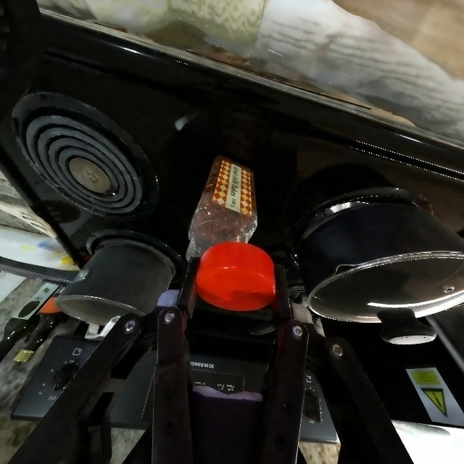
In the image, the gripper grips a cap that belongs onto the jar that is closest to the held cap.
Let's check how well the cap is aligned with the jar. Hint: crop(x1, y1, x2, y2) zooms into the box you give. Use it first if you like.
crop(150, 150, 320, 320)
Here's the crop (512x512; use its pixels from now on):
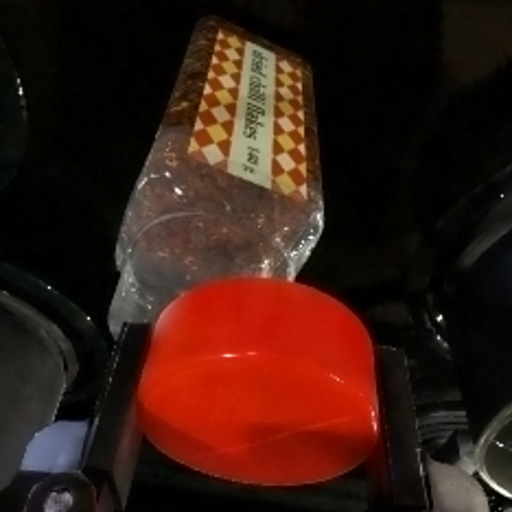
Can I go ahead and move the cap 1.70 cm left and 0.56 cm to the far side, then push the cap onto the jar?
No. Swing the cap's tail end 4 degrees to the far side, pivoting on its leading end. Then make that move, and guide it straight on.
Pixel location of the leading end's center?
[261, 353]
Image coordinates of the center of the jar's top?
[198, 335]
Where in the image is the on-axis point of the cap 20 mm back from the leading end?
[254, 424]
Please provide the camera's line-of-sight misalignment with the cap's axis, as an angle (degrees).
53 degrees
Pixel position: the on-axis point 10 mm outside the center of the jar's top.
[193, 367]
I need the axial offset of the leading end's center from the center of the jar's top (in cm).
0.71 cm
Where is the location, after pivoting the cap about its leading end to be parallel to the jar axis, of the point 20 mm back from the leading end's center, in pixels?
[256, 427]
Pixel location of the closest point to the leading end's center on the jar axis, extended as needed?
[195, 357]
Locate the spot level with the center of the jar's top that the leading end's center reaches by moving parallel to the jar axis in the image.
[262, 330]
